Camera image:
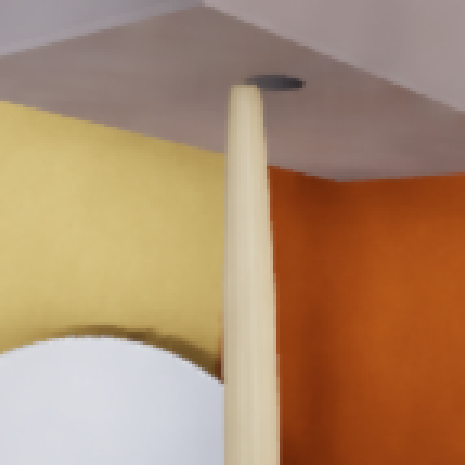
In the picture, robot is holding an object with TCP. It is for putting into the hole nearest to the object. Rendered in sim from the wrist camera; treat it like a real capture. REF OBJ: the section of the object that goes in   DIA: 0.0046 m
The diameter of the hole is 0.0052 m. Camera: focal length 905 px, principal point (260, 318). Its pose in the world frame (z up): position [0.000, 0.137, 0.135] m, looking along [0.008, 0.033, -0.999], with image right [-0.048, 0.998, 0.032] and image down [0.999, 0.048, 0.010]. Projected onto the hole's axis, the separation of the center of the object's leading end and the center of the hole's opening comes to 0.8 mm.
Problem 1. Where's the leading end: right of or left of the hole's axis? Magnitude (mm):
Left, 3 mm
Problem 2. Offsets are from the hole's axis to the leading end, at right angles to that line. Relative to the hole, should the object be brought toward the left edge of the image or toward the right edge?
It should be brought toward the right edge.
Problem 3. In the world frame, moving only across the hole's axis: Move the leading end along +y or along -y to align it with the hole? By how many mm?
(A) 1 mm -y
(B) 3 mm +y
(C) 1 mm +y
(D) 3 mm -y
B
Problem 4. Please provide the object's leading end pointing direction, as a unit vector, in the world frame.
[-0.96, -0.07, 0.26]
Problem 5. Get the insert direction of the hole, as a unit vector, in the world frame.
[-1.00, 0.00, 0.00]
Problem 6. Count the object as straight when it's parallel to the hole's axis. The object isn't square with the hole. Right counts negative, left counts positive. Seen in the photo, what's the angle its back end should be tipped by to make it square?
4°
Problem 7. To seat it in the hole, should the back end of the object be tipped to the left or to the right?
left
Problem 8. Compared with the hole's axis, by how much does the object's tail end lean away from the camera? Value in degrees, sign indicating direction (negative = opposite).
15
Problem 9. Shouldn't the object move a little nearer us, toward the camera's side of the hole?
No
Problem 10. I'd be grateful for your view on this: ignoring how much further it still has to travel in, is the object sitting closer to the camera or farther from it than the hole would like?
closer
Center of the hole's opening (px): (274, 83)
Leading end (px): (244, 84)
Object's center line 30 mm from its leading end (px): (252, 417)
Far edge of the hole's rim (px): (273, 90)
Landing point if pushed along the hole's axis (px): (244, 75)
